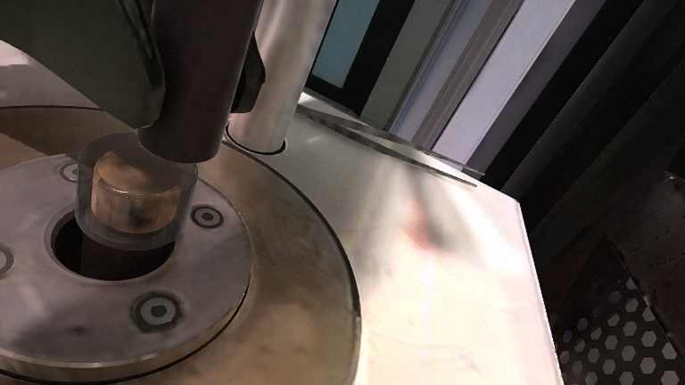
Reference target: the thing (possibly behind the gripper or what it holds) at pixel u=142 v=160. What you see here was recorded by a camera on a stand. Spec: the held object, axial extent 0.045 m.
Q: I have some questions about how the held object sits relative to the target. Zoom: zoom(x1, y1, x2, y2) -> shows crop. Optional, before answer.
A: zoom(10, 0, 360, 350)
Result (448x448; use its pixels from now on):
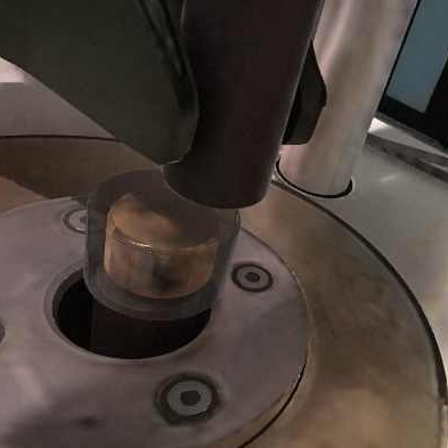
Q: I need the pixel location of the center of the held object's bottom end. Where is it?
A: (216, 180)
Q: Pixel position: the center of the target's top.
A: (170, 204)
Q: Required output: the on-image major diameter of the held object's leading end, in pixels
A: 108 px
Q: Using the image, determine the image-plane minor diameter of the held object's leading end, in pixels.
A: 55 px
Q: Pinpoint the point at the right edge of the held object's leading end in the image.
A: (267, 190)
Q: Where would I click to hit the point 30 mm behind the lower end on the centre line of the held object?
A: (251, 13)
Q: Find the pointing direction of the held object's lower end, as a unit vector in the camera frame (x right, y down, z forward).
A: [-0.39, 0.75, 0.54]
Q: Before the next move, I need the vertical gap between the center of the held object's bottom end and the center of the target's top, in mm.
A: 5.8 mm
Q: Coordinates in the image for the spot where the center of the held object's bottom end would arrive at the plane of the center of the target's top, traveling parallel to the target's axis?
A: (210, 206)
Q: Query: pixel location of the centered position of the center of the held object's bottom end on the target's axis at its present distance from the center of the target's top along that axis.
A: (174, 177)
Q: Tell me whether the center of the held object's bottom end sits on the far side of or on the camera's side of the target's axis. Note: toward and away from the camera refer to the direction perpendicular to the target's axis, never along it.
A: Far side
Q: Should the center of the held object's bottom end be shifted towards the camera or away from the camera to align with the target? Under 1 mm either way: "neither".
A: Towards
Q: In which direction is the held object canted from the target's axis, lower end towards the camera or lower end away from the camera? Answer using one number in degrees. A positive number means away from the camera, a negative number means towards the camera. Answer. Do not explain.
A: 0
